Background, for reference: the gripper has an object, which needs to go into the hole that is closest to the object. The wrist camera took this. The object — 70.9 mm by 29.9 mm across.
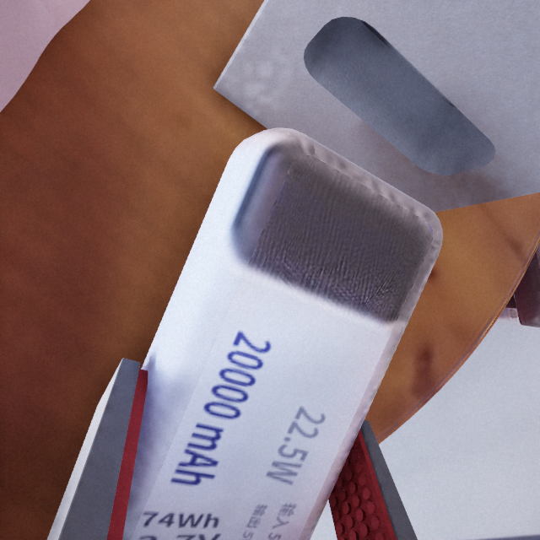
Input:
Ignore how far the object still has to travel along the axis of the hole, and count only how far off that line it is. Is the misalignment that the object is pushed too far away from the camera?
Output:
No
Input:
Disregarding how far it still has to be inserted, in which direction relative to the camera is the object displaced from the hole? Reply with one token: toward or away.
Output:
toward
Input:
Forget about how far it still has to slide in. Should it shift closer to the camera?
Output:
No
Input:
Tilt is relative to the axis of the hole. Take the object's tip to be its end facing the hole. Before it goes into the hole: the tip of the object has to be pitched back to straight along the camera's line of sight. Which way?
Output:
Away from the lens
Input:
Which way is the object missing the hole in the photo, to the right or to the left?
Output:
It's missing it to the left.
